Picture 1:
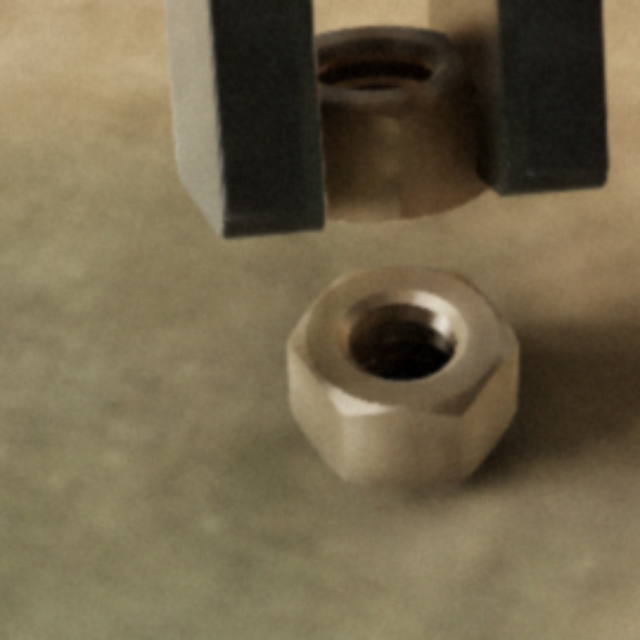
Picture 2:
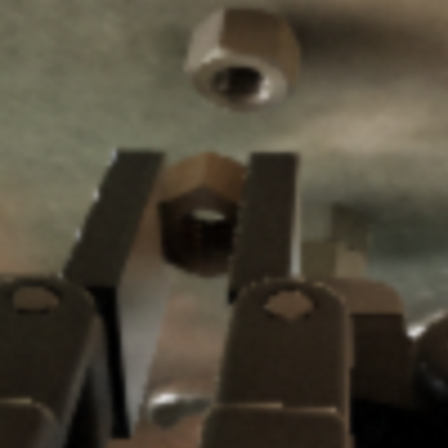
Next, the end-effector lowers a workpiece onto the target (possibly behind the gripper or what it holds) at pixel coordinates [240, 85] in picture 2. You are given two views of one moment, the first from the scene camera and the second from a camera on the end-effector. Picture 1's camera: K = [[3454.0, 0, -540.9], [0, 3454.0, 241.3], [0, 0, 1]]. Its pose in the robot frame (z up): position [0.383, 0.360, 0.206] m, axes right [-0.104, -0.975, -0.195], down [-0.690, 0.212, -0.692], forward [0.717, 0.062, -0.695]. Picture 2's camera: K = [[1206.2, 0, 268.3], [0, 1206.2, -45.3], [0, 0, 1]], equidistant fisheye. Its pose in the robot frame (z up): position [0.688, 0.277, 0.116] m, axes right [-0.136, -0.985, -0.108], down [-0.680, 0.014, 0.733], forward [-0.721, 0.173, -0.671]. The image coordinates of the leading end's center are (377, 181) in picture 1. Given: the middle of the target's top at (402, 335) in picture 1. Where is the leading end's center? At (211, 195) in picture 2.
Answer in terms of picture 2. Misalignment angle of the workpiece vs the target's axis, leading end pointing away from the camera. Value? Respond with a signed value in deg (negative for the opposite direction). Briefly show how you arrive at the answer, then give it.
If it were straight, the workpiece would be seen about 60° from end-on
It's seen about 39° from end-on
Its tail end leans 60 - 39 = 21° nearer to the camera, so its leading end points further from the camera
Answer: +21

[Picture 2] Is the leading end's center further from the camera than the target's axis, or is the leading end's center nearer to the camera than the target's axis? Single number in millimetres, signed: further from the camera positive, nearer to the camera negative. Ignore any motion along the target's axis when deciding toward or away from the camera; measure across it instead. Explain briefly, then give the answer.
Picture 2: leading end at (211, 195), target at (240, 85)
Picture 1: leading end at (377, 181), target at (402, 335)
Let g be the gap along the axis, d the offset away from picture 2's camera, and s the offset to the right in picture 2
s ≈ -1.6 mm
In picture 2 it looks 15.6 mm out along the axis: 0.81 g + 0.59 d = 15.6
In picture 1 it looks 10.5 mm out along the axis: 0.67 g - 0.74 d + 0.03 s = 10.5
Solving: g = 17.9 mm, d = 1.9 mm
Answer: +1.9

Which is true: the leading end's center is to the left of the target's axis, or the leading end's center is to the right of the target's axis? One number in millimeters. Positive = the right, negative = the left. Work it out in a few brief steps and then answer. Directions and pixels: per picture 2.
Leading end at (211, 195), target at (240, 85)
Gap along the axis ≈ 17.9 mm
Pushed straight on, it lands at (227, 91)
Its miss has a component of 11.3 px to the left
Scale that way ≈ 6.91 px/mm
Offset = 11.3 / 6.91 = 1.6 mm
Answer: -1.6

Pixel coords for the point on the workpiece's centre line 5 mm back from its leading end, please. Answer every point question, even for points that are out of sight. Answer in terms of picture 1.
(375, 114)

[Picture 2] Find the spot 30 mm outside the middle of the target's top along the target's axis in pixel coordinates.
(212, 268)

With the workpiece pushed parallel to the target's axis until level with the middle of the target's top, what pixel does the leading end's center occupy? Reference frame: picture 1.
(380, 355)
